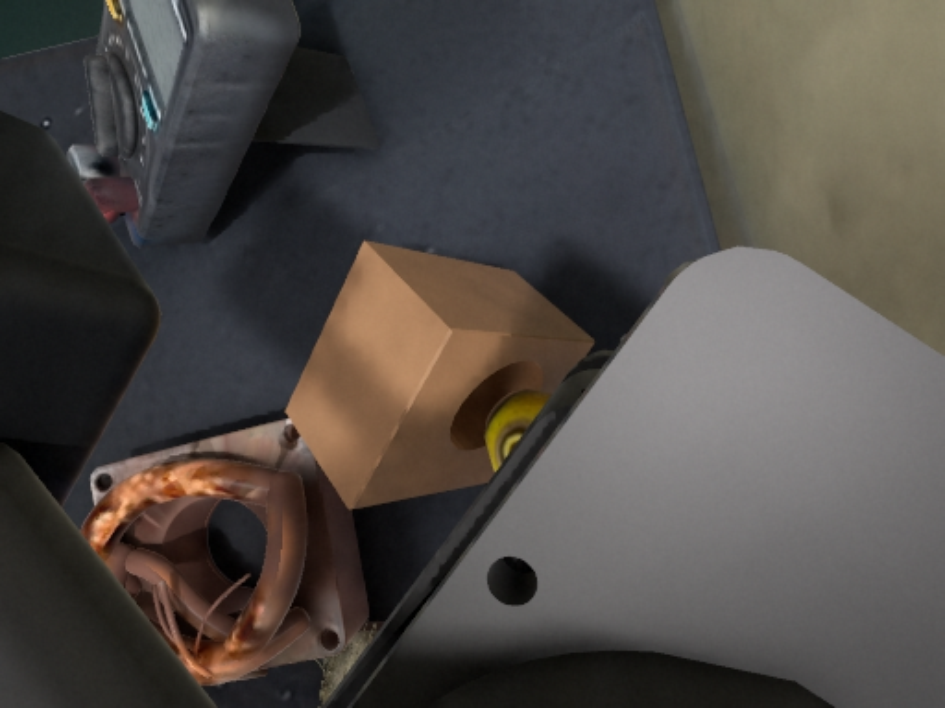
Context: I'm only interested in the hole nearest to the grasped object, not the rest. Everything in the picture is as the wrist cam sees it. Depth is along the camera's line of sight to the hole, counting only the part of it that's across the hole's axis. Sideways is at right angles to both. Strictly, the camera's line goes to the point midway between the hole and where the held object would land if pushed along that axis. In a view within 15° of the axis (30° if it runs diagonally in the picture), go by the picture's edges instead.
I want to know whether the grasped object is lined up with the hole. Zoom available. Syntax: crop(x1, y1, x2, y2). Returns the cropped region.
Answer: crop(400, 270, 590, 460)
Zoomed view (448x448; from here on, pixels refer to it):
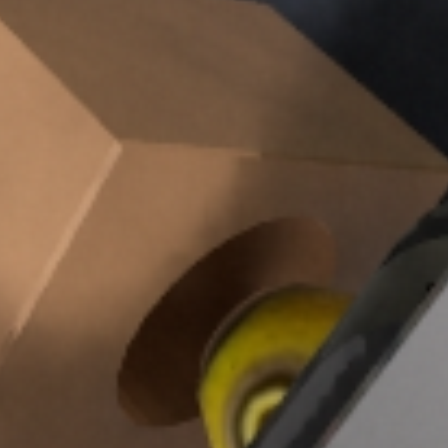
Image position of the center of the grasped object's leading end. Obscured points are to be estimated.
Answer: (240, 329)
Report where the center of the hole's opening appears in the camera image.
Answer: (230, 325)
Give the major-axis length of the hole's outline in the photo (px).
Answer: 278 px
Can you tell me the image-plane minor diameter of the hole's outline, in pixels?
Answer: 129 px
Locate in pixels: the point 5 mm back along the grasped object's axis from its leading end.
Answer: (272, 358)
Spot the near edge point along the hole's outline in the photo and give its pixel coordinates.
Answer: (182, 274)
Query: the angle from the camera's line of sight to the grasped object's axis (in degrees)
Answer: 70°
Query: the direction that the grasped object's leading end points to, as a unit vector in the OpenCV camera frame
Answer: [-0.67, -0.60, 0.43]
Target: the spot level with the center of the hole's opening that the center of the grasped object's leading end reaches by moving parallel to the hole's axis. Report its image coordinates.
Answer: (227, 315)
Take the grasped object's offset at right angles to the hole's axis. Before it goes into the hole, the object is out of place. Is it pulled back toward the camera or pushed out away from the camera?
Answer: Pulled back
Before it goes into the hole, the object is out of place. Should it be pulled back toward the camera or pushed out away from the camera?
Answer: Pushed out
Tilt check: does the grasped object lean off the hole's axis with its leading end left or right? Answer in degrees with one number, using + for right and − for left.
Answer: -4
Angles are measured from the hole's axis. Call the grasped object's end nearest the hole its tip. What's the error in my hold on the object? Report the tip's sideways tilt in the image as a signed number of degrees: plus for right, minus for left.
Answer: -4°
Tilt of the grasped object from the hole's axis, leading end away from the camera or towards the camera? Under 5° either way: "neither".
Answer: Towards
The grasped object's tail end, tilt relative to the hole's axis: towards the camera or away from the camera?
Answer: Away
